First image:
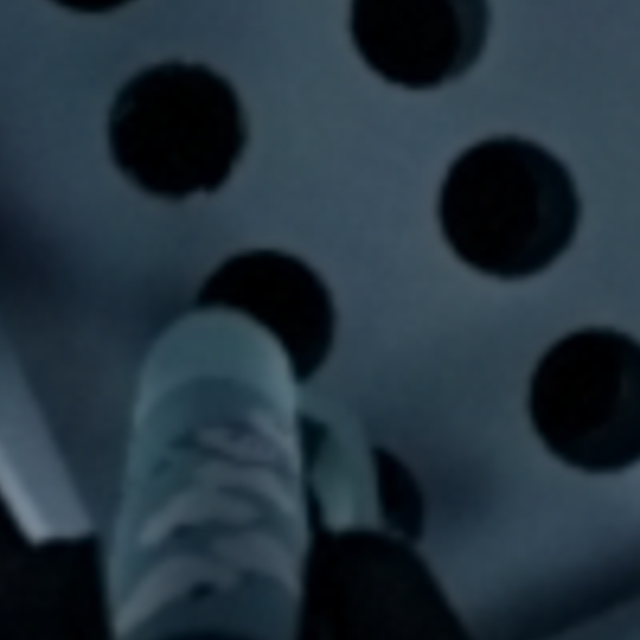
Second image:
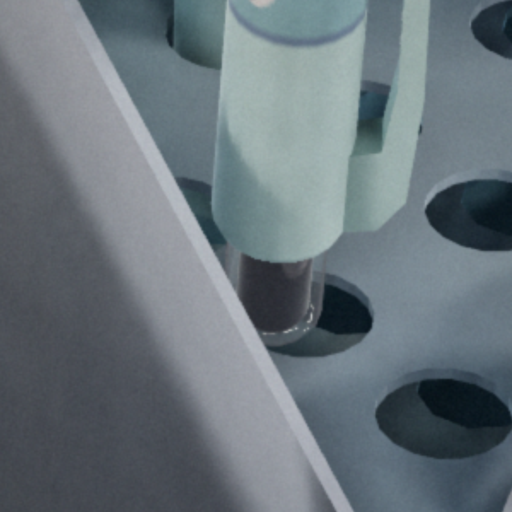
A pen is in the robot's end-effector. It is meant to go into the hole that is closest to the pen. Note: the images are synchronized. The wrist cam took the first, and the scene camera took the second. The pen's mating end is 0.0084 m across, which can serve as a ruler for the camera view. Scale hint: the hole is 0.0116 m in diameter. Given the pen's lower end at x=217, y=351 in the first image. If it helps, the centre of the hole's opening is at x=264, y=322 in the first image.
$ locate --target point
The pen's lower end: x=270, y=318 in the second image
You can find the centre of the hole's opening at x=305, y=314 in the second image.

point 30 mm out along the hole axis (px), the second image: x=312, y=32
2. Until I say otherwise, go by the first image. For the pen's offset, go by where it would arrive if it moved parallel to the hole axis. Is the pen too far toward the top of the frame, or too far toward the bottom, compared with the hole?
Too far toward the bottom
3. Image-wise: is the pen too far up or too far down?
Too far down
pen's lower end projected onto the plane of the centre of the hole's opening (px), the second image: x=270, y=339
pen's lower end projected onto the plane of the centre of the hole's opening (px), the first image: x=218, y=349
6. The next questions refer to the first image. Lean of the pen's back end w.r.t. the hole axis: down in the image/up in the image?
down
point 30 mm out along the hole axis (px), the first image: x=267, y=353
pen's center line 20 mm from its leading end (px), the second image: x=284, y=149
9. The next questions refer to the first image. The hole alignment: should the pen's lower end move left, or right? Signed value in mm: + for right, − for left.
+4
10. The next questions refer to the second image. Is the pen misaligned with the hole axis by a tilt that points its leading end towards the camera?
no
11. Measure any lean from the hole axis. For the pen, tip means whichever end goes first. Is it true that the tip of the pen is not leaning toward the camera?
Yes
